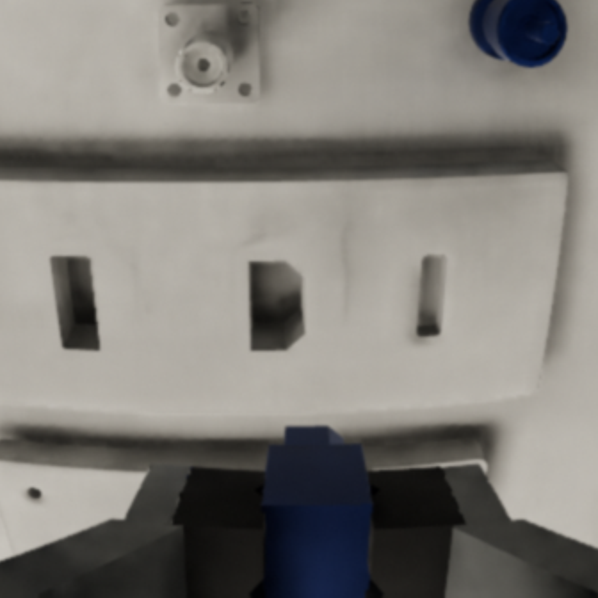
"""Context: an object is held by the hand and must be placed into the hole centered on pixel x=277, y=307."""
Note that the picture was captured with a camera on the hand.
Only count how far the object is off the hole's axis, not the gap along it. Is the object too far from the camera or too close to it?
Too far from the camera, by 10.4 mm.

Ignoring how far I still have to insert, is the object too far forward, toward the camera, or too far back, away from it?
It's too far back.

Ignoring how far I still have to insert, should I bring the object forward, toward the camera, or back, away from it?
I should bring it forward.

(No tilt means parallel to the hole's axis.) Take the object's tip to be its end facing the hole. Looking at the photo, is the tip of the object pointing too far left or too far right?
It's pointing too far right.

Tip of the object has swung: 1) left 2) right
2

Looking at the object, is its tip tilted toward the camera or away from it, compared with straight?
away

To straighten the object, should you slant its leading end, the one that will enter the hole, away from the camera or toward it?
toward

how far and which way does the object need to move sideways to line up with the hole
3.5 mm left

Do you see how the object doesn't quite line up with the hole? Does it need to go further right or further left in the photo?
It needs to go further left.

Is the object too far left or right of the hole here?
right
